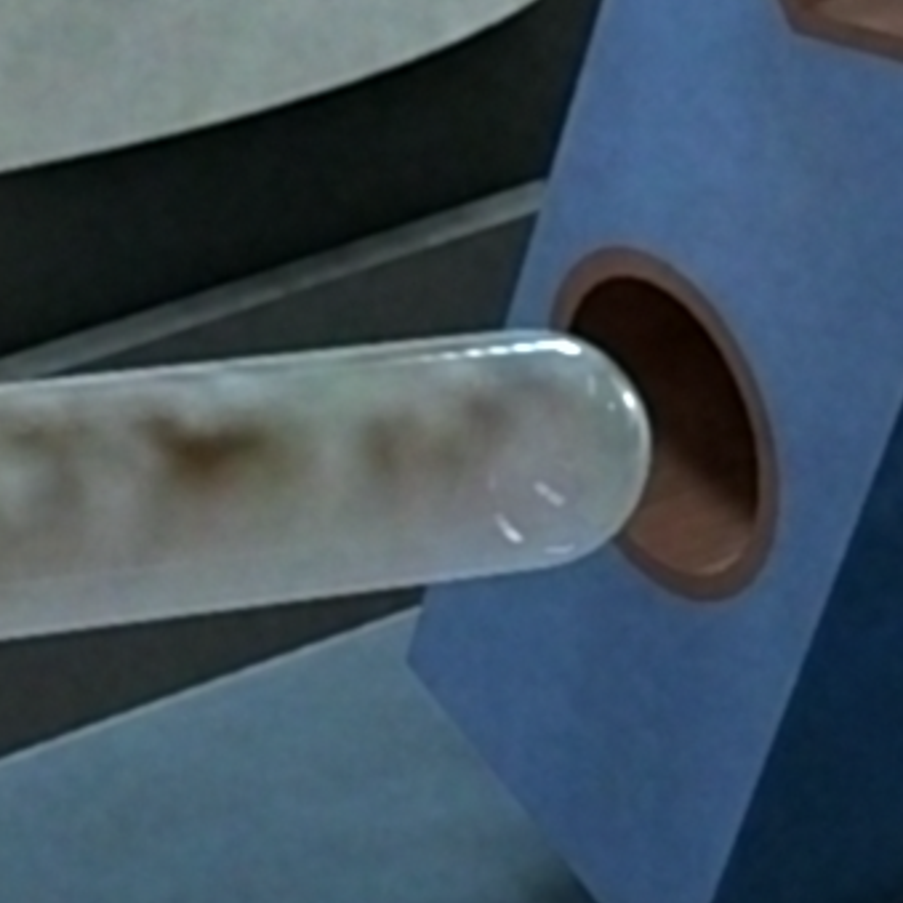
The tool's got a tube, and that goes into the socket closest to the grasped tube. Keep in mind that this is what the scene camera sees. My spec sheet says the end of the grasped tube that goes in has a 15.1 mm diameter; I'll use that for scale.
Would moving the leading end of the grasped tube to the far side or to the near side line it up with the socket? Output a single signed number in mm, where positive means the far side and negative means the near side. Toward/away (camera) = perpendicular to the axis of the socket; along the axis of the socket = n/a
5.2

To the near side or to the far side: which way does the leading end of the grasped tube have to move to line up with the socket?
far side

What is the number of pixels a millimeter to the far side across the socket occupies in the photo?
8.4

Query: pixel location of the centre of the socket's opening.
(659, 424)

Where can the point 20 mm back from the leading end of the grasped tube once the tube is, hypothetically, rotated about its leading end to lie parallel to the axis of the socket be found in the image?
(377, 531)

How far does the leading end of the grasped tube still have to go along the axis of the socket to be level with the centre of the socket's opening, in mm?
6.1 mm

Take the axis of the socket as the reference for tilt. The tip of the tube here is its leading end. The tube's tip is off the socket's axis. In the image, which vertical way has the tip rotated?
Down

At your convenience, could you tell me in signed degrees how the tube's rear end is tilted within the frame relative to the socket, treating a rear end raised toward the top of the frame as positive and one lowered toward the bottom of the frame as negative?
+11°

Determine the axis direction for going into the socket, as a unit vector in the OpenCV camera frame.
[0.84, -0.29, 0.47]

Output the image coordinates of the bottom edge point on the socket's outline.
(715, 572)

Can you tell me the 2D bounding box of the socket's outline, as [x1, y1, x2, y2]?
[563, 275, 760, 574]

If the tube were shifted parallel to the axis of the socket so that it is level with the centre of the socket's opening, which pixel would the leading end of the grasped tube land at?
(701, 409)

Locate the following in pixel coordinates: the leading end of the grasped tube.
(627, 437)
